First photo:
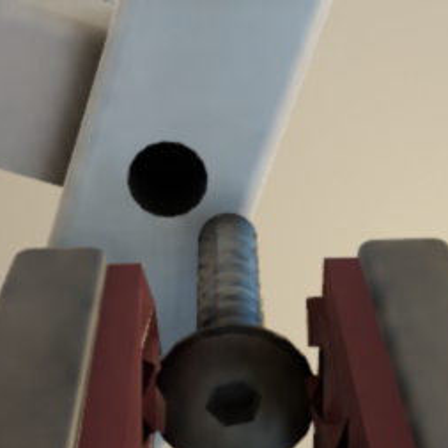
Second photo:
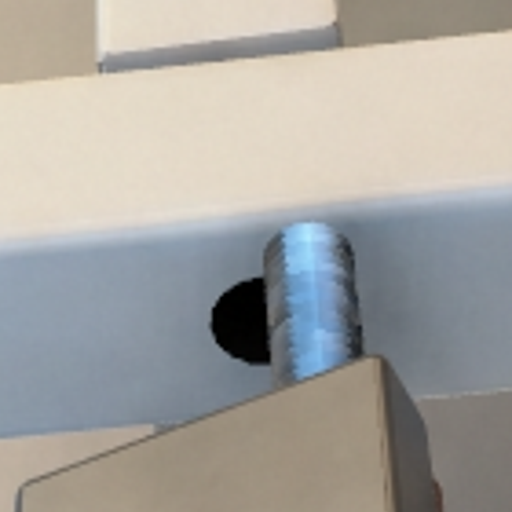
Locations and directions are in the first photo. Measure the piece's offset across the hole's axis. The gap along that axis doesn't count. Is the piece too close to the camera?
No.
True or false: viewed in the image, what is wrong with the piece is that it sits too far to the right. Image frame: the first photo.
True
